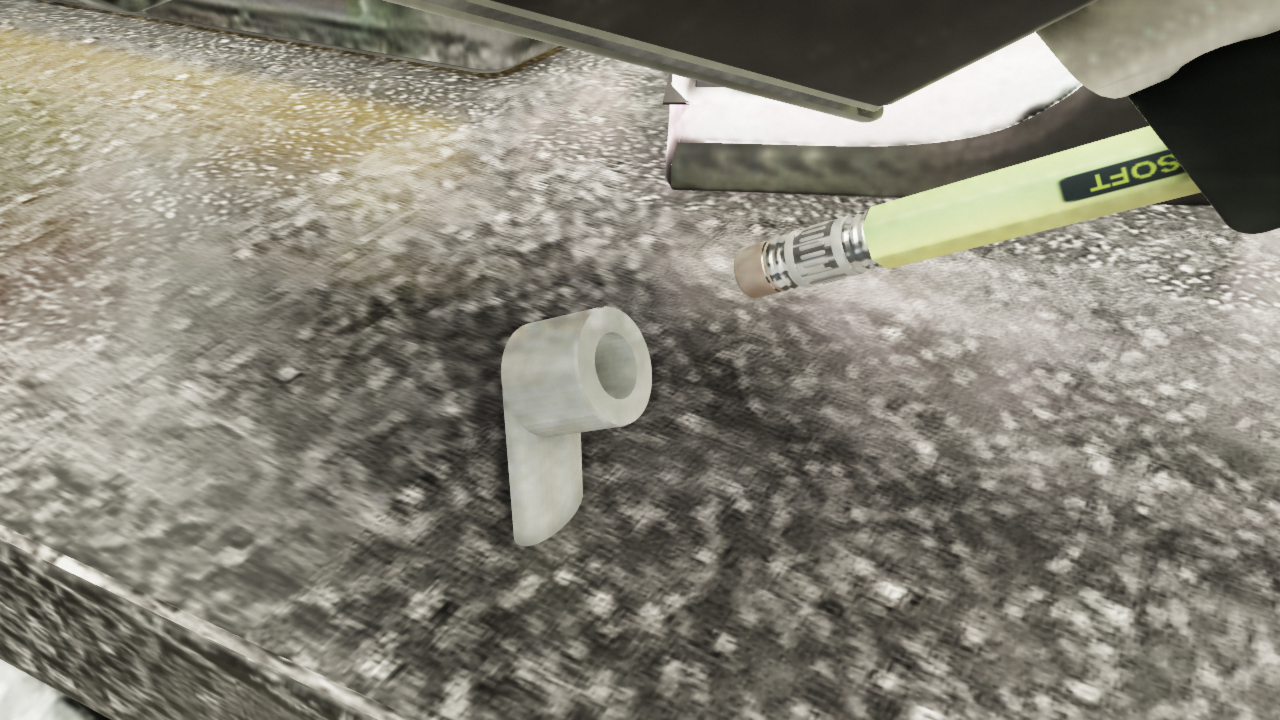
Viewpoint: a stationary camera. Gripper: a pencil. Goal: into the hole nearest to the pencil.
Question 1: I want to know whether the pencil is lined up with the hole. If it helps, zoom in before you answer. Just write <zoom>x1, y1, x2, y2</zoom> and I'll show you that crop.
<zoom>460, 0, 1050, 590</zoom>
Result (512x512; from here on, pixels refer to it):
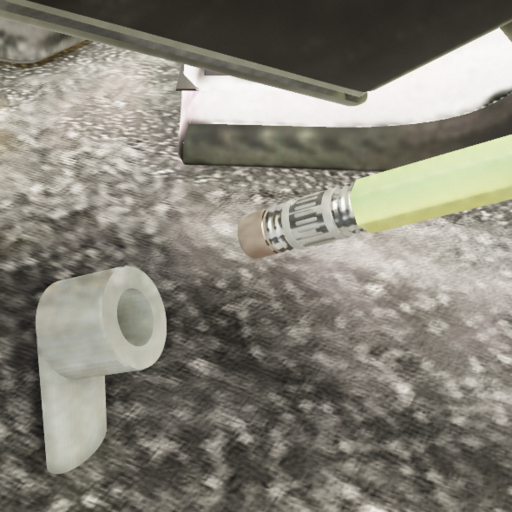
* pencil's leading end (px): (249, 237)
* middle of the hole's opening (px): (135, 317)
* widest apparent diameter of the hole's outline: 59 px
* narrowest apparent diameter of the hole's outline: 35 px
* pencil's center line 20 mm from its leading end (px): (367, 205)
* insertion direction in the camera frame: [-0.80, 0.15, 0.59]
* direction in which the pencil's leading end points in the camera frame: [-0.74, 0.16, 0.65]
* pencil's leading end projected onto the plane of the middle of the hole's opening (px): (125, 265)

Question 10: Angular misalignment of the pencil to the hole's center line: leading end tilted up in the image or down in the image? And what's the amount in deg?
1.5 degrees down

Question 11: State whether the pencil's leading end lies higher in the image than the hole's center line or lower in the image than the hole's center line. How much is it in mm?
9 mm higher

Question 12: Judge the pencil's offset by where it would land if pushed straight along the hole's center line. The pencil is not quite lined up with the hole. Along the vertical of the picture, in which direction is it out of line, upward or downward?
Upward

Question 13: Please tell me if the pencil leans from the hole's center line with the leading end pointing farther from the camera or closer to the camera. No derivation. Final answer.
farther
